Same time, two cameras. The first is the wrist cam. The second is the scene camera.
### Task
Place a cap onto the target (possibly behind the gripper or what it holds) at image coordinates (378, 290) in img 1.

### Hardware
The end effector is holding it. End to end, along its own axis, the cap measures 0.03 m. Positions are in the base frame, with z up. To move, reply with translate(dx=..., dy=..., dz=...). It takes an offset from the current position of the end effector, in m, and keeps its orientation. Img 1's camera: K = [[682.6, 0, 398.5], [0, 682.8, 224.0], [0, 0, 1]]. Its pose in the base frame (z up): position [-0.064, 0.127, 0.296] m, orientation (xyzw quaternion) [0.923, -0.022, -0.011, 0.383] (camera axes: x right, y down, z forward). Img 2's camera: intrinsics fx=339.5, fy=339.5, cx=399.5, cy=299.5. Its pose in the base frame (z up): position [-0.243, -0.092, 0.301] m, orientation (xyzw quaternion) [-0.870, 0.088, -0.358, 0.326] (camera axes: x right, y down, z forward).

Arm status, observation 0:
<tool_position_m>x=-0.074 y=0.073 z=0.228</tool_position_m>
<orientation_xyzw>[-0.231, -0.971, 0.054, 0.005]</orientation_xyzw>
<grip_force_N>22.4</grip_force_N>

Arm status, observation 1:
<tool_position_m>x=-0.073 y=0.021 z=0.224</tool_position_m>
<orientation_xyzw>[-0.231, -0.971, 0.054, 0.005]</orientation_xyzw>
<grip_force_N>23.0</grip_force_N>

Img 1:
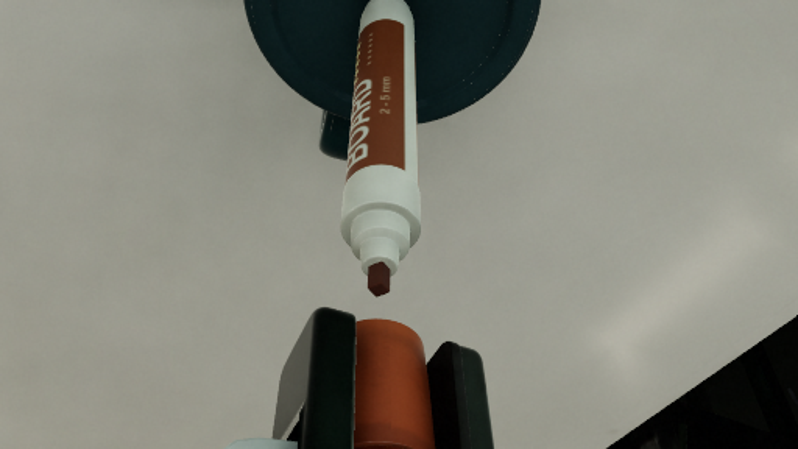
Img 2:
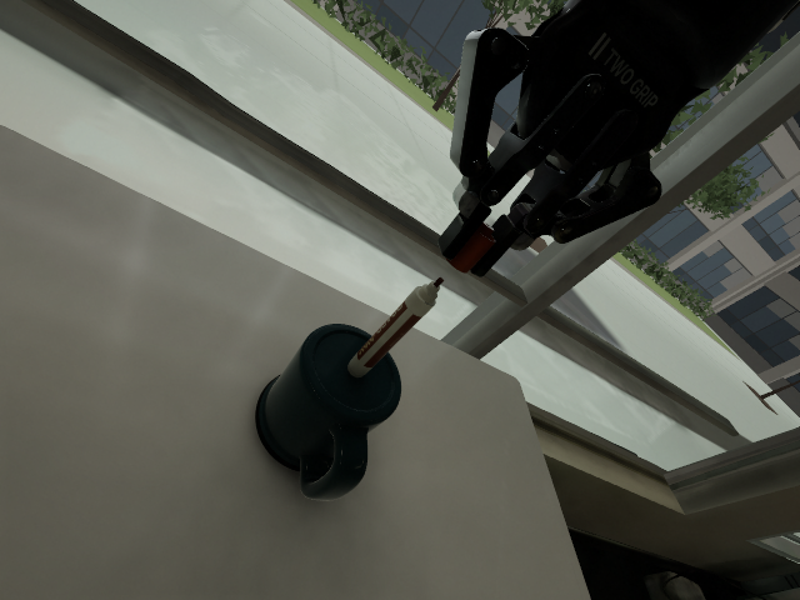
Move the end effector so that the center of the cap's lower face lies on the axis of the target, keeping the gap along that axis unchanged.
translate(dx=0.000, dy=0.000, dz=0.000)
